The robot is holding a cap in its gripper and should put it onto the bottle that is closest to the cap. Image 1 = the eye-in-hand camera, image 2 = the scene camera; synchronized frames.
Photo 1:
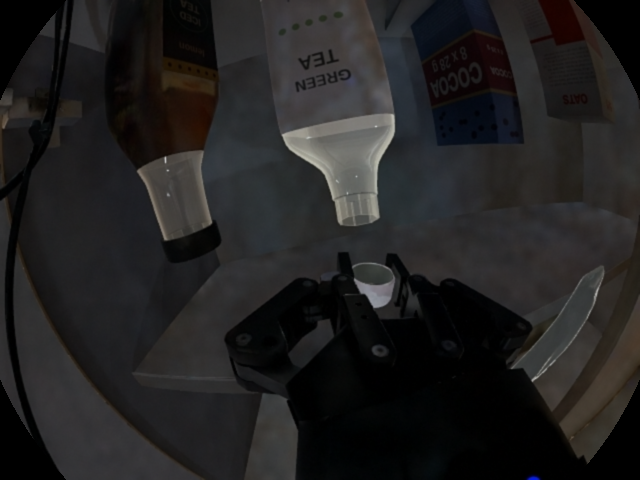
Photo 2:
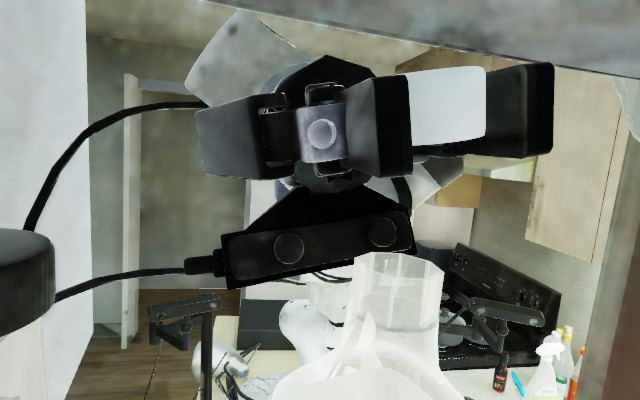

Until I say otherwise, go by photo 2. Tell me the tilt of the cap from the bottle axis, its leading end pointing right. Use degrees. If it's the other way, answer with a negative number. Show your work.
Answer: Leading end at x=425, y=138
10 mm back along its center line: x=424, y=100
If it were straight, that would be at x=430, y=101
The difference has a component of 6.0 px left
At about 3.82 px/mm, that's 6.0 / 3.82 = 1.6 mm
Its rear end leans asin(1.6 / 10) = 9° that way, so its leading end points right
=> 9
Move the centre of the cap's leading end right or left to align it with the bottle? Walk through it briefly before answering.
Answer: Leading end at x=425, y=138, bottle at x=398, y=264
Gap along the axis ≈ 35.9 mm
Pushed straight on, it lands at x=410, y=262
Its miss has a component of 11.8 px right
Scale that way ≈ 3.58 px/mm
Offset = 11.8 / 3.58 = 3.3 mm
=> left
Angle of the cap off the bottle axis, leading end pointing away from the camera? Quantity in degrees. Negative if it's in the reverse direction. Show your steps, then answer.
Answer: If it were straight, the cap would be seen about 92° from end-on
It's seen about 84° from end-on
Its rear end leans 92 - 84 = 8° toward the camera, so its leading end points away from the camera
=> 8
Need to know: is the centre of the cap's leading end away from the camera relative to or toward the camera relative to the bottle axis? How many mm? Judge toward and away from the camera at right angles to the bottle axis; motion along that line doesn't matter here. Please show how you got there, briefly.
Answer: Photo 2: leading end at x=425, y=138, bottle at x=398, y=264
Photo 1: leading end at x=372, y=273, bottle at x=358, y=219
Let g be the gap along the axis, d the offset away from photo 2's camera, and s the offset to the right in photo 2
s ≈ 3.3 mm
In photo 2 it looks 35.3 mm out along the axis: 0.96 g + 0.3 d = 35.3
In photo 1 it looks 4.6 mm across the axis (right is positive): 0.53 d + 0.85 s = 4.6
Solving: g = 35.7 mm, d = 3.4 mm
=> away, 3.4 mm
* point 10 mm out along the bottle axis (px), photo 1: x=360, y=235
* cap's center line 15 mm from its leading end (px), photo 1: x=369, y=292
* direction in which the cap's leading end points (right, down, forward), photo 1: [0.03, -0.93, -0.38]
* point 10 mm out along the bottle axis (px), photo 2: x=402, y=230
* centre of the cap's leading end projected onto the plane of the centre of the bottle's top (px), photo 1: x=366, y=219
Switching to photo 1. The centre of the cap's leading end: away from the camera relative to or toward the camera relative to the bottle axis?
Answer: toward
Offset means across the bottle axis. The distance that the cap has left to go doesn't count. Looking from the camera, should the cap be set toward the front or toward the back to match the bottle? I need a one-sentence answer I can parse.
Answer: It should be set toward the back.
